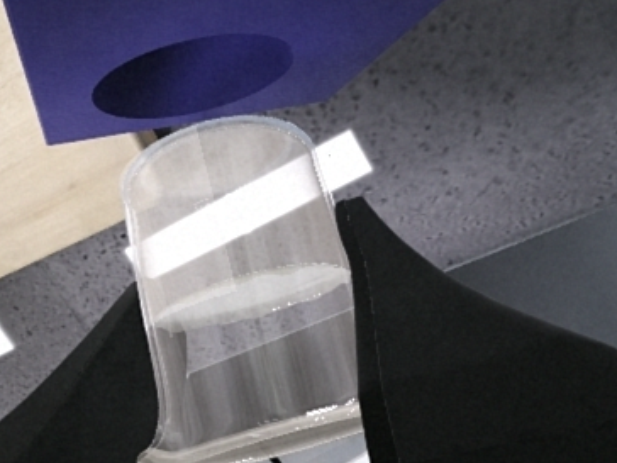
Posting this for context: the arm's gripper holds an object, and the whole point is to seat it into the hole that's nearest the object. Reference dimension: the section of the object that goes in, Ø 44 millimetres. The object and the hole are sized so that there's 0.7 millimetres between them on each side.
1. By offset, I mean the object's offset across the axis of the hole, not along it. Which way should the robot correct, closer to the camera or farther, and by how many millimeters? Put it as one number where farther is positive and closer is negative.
-4 mm
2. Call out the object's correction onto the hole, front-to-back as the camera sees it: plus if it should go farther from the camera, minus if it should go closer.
-4 mm
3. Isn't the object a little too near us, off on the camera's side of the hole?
No
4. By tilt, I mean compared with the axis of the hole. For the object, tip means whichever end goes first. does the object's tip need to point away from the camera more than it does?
no
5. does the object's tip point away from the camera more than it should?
yes
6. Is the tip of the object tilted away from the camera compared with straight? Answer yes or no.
yes
